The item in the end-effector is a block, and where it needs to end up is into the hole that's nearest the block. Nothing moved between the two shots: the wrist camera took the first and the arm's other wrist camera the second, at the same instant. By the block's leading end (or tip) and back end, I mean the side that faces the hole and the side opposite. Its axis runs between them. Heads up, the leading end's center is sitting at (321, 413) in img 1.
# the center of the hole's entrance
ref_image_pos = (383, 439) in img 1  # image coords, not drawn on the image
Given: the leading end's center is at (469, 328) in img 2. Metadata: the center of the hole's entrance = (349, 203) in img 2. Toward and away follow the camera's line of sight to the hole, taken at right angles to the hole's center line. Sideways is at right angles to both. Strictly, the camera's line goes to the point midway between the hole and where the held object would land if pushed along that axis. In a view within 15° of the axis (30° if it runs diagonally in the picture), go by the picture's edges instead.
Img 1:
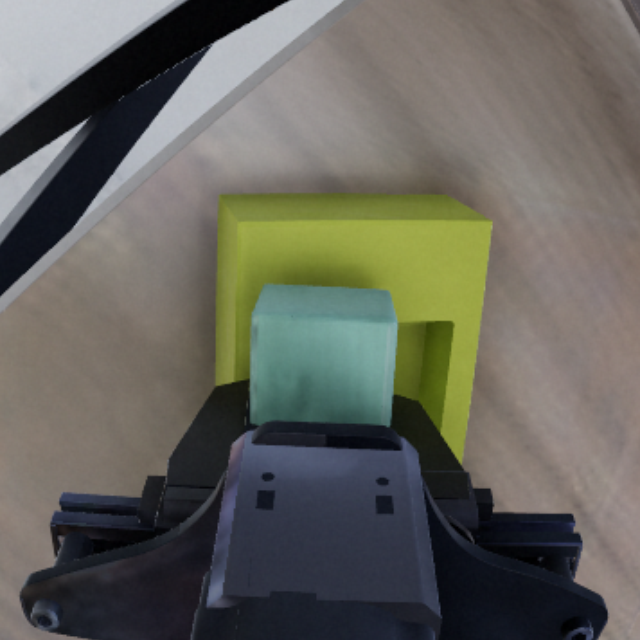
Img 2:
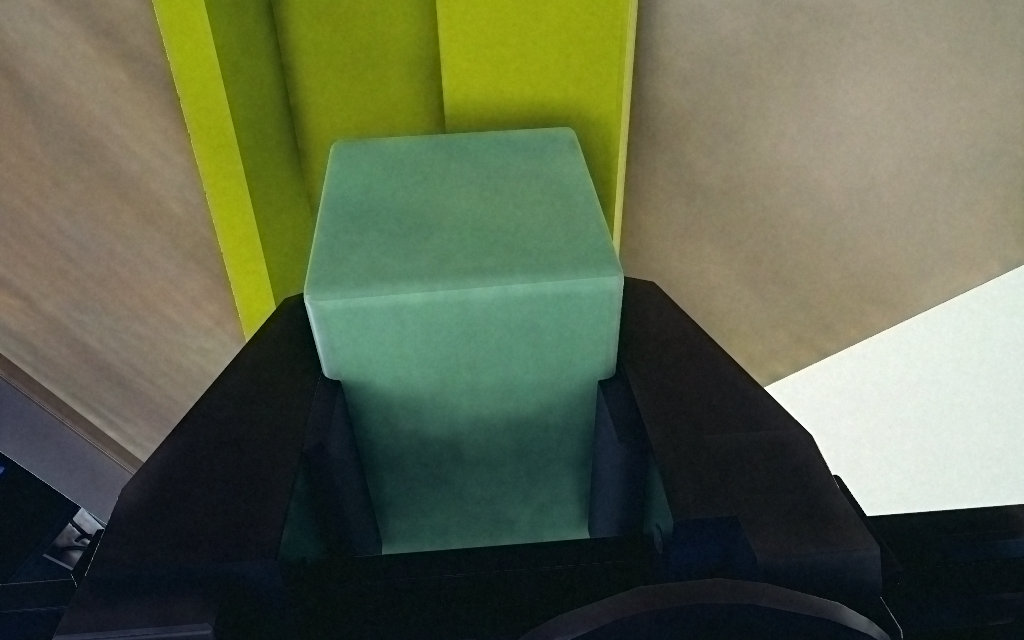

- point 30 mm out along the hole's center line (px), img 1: (424, 498)
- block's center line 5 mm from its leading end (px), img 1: (320, 420)
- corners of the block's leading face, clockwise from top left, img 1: (262, 282), (390, 288), (374, 532), (257, 527)
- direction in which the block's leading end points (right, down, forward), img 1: [-0.01, -0.29, 0.96]
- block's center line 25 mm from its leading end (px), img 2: (477, 467)
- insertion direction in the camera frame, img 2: [0.19, -0.56, 0.81]
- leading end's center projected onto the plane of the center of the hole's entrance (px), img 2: (484, 292)
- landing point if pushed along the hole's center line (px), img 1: (311, 396)
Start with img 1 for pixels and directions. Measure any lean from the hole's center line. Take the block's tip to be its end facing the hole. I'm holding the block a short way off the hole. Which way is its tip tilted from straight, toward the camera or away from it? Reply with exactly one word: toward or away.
away
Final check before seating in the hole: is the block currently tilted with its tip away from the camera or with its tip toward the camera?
It is tilted with its tip 14° away from the camera.
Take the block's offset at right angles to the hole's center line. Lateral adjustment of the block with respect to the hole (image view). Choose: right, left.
Right
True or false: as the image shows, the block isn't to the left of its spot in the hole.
False
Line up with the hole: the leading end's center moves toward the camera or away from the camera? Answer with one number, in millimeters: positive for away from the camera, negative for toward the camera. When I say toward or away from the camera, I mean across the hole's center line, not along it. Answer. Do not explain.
22.4
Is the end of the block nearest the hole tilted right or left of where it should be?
right
